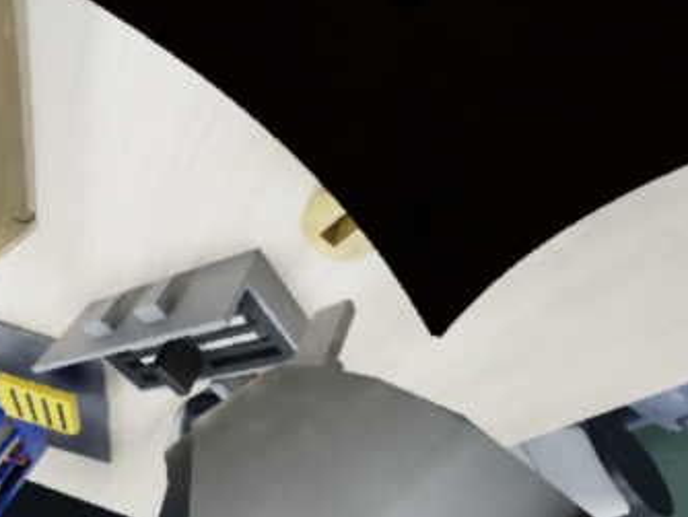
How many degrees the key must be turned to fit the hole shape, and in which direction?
8° counterclockwise

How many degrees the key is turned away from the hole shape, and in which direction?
8° clockwise

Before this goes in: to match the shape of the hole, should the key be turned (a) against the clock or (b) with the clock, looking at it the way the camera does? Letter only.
a

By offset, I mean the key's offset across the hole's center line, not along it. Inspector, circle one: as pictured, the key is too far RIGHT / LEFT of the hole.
Right

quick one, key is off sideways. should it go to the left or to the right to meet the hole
to the left

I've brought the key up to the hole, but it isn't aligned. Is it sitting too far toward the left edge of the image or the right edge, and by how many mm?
The right edge, 3.2 mm

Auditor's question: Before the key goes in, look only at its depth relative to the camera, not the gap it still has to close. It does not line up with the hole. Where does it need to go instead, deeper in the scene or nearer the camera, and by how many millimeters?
Deeper in the scene, 1.6 mm

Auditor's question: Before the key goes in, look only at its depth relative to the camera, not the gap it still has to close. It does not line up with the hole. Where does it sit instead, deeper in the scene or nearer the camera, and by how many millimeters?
Nearer the camera, 1.6 mm

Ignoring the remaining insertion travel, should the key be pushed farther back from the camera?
Yes.

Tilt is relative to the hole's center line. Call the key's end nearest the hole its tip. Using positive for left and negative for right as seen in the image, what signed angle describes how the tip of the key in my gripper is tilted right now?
-10°

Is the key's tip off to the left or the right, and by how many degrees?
The right, 10°
